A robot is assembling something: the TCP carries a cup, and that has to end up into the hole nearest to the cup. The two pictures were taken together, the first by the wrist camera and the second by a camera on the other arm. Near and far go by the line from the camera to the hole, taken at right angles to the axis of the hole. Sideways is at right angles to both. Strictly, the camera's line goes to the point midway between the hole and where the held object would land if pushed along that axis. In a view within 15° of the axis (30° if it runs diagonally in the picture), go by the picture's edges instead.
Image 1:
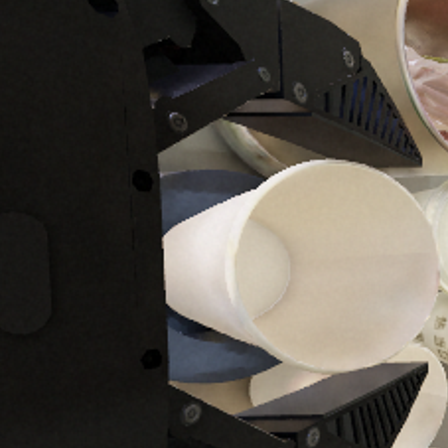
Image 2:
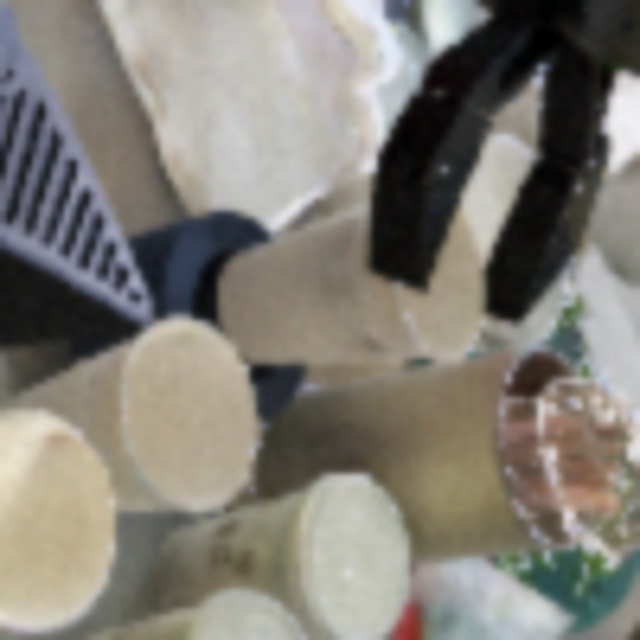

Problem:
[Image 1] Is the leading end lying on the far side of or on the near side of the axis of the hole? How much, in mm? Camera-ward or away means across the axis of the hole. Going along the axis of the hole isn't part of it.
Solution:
near side, 5.0 mm
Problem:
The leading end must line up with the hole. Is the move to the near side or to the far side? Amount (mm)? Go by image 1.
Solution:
far side, 5.0 mm
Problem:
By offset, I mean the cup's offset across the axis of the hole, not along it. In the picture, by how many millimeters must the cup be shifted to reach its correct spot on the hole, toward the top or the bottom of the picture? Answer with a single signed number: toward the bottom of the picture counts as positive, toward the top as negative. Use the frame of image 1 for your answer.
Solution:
+3.5 mm
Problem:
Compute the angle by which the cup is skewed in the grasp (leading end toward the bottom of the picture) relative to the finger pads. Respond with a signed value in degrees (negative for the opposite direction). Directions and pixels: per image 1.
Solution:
0
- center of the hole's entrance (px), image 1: (233, 277)
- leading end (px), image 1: (225, 269)
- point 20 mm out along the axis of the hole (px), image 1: (254, 280)
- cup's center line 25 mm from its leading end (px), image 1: (252, 268)
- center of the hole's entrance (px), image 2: (240, 316)
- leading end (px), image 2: (251, 308)
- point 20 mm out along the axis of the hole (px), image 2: (274, 308)
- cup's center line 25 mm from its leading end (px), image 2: (296, 298)
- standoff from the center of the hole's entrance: 2.8 mm
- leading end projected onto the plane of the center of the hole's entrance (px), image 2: (246, 309)
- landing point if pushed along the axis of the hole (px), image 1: (222, 268)
